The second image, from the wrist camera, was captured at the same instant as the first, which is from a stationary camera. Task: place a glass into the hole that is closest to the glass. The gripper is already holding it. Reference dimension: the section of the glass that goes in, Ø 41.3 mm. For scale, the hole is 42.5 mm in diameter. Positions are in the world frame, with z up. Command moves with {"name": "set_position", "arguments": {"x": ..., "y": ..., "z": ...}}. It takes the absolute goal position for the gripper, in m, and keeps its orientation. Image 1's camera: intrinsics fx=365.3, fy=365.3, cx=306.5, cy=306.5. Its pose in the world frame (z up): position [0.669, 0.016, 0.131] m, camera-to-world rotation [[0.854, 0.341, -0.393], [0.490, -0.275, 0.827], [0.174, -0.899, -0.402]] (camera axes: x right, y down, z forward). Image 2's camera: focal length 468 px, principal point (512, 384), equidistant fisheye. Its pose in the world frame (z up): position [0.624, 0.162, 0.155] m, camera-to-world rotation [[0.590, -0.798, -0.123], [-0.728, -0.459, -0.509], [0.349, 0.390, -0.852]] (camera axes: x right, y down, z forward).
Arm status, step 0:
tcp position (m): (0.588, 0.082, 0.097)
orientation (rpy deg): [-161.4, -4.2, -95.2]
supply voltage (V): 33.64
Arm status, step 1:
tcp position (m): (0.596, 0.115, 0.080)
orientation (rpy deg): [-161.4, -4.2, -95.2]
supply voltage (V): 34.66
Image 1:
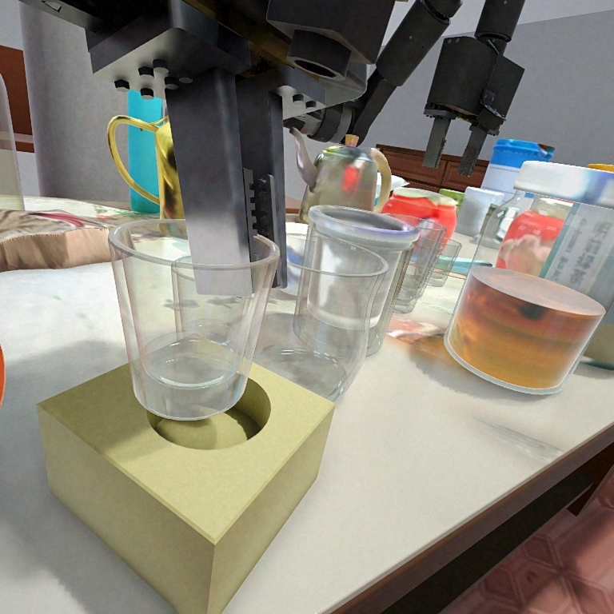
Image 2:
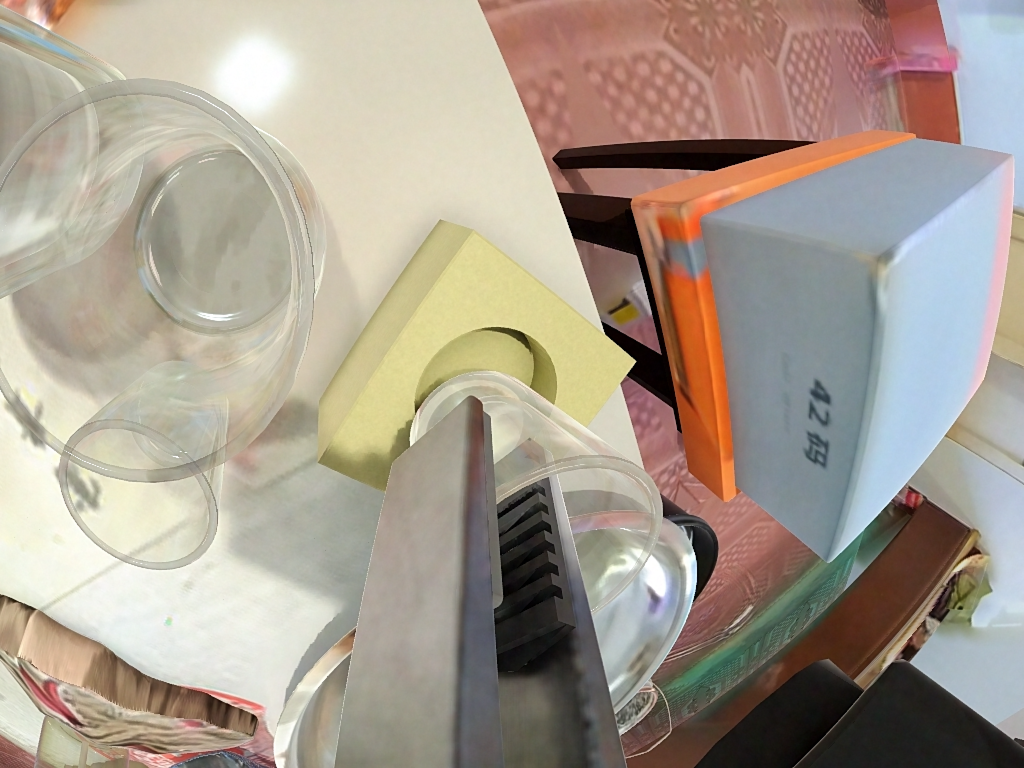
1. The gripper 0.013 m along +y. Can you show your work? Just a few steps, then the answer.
Now at (0.596, 0.115, 0.080)
Move by (0.000, 0.013, 0.000)
x: 0.596 + 0.000 = 0.596
y: 0.115 + 0.013 = 0.128
z: 0.080 + 0.000 = 0.080
Answer: {"name": "set_position", "arguments": {"x": 0.596, "y": 0.128, "z": 0.080}}
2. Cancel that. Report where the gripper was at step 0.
(0.588, 0.082, 0.097)
